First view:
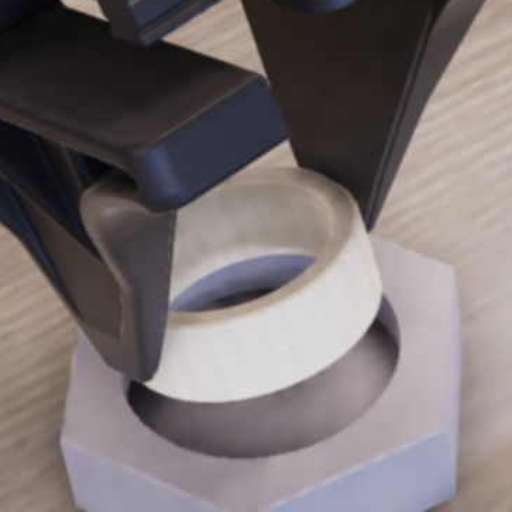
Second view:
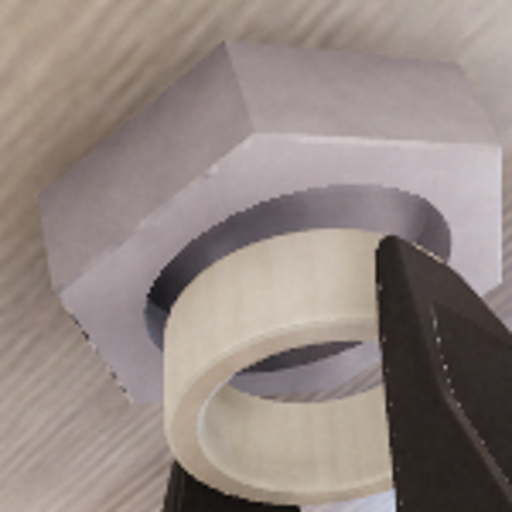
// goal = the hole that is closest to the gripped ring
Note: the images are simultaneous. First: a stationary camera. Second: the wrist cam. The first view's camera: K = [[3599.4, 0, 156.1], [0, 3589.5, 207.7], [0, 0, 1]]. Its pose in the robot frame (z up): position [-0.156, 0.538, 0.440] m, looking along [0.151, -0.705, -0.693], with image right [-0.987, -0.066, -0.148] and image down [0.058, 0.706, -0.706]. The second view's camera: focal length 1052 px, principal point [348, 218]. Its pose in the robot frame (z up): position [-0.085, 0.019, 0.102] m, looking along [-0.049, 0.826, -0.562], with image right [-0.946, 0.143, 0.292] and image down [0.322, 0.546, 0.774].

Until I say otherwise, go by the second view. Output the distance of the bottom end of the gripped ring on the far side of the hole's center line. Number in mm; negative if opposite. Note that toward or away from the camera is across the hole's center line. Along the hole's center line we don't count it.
0

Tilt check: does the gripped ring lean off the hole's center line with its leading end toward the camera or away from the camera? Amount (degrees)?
Away, 9.6°

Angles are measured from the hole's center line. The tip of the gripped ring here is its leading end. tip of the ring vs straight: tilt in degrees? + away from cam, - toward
+9.6°

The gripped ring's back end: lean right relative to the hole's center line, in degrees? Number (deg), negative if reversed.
-8.5

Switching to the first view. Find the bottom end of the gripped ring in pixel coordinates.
[252, 317]

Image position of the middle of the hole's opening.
[259, 351]

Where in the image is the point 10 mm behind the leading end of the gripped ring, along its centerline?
[236, 267]

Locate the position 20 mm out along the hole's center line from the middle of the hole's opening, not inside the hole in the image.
[242, 264]

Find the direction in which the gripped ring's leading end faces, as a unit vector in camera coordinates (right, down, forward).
[0.28, 0.80, 0.54]

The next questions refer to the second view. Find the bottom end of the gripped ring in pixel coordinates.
[318, 333]

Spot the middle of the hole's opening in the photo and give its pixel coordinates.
[302, 288]

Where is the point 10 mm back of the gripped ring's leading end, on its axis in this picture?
[325, 393]

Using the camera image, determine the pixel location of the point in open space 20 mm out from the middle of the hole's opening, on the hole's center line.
[343, 411]

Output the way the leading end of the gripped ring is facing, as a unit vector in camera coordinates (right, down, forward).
[-0.12, -0.71, 0.69]

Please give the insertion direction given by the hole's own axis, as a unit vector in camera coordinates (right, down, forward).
[-0.29, -0.77, 0.56]

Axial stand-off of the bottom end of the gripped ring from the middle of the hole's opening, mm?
8 mm

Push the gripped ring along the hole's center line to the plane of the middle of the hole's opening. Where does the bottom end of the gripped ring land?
[303, 288]

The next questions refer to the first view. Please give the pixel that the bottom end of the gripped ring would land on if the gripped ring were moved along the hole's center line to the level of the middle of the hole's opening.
[259, 351]
